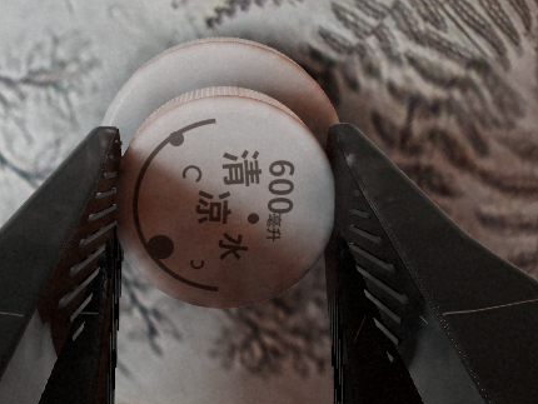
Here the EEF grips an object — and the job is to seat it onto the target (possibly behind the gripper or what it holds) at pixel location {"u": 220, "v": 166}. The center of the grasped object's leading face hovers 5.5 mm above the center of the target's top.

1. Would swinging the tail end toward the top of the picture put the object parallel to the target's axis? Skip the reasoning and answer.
No

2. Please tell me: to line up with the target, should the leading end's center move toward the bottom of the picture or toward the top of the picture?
Up

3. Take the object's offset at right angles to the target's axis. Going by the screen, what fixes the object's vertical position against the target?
Bring it higher

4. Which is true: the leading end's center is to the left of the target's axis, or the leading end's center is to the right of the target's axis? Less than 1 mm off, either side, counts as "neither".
neither
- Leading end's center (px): (222, 185)
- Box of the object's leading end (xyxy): [121, 86, 324, 280]
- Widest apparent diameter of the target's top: 253 px
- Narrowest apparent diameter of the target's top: 240 px
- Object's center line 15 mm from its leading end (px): (224, 206)
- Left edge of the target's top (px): (93, 164)
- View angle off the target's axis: 10 degrees
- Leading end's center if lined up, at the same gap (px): (220, 173)
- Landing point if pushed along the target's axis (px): (222, 178)
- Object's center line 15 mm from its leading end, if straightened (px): (223, 209)
